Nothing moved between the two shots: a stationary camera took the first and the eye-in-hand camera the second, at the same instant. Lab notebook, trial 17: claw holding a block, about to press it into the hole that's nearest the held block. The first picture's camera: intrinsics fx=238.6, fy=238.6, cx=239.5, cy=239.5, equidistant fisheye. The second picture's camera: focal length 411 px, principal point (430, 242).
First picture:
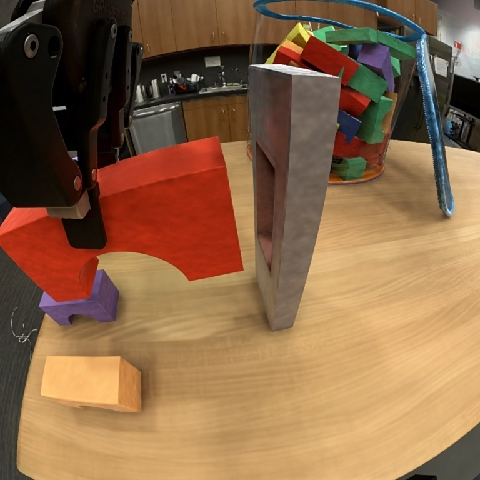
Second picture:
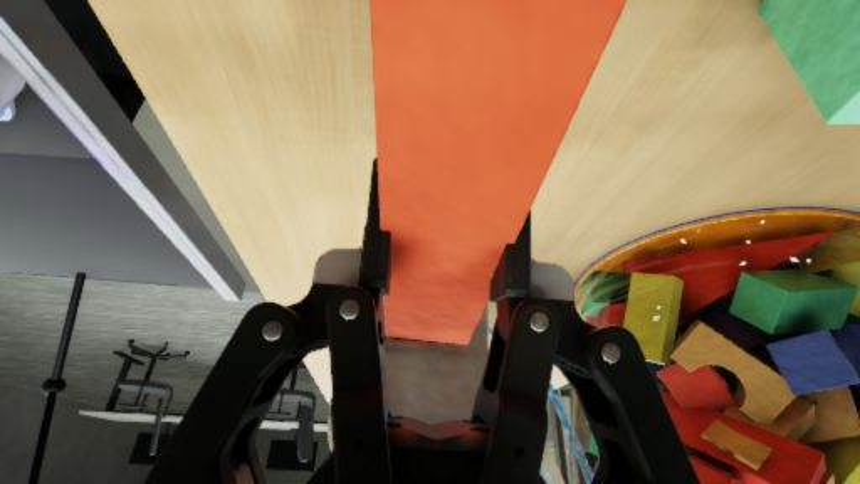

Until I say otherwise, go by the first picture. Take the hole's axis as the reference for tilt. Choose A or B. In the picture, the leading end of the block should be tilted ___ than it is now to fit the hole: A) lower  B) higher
A
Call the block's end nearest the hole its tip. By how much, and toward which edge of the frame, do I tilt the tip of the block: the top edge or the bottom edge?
2° toward the bottom edge
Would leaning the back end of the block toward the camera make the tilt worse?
No
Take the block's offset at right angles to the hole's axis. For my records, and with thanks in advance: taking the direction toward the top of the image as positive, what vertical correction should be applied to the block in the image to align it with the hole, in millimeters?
-4.5 mm
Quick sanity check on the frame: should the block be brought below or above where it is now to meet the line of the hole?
Below
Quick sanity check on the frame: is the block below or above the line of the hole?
Above
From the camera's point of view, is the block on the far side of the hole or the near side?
The near side
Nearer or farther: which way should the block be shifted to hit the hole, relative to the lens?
Farther
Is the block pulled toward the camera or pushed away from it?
pulled
